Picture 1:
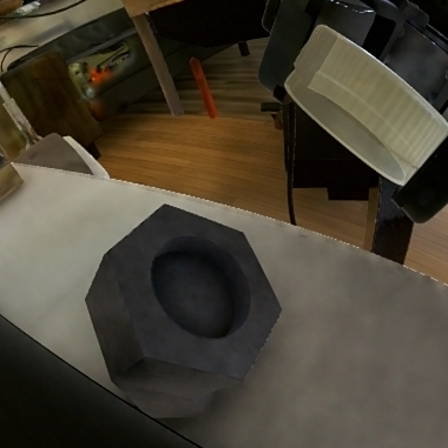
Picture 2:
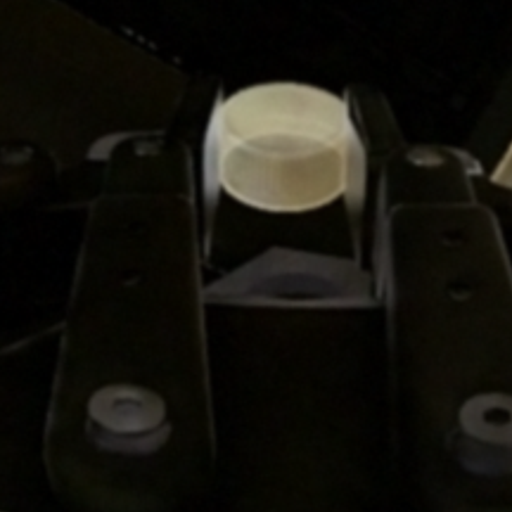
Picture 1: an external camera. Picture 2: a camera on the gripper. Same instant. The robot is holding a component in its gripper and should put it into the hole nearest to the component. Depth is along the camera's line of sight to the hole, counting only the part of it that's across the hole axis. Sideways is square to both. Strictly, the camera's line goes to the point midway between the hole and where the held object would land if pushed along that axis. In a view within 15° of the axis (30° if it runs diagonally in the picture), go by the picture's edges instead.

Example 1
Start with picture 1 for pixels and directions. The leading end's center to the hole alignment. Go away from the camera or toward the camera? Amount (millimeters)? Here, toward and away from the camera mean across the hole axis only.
Toward, 7 mm

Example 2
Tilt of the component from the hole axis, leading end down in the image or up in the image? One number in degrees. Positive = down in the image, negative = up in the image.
5

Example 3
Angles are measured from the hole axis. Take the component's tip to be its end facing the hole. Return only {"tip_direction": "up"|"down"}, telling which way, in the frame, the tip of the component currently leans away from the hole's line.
{"tip_direction": "down"}
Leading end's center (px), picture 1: (349,128)
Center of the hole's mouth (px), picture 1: (204,283)
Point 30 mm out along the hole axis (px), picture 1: (277,211)
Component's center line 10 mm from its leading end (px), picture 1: (379,82)
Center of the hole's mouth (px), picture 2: (293,311)
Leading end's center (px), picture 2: (284,168)
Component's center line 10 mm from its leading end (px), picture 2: (285,128)
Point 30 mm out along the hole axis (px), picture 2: (285,221)
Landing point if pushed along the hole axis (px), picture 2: (297,331)
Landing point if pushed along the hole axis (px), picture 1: (218,269)
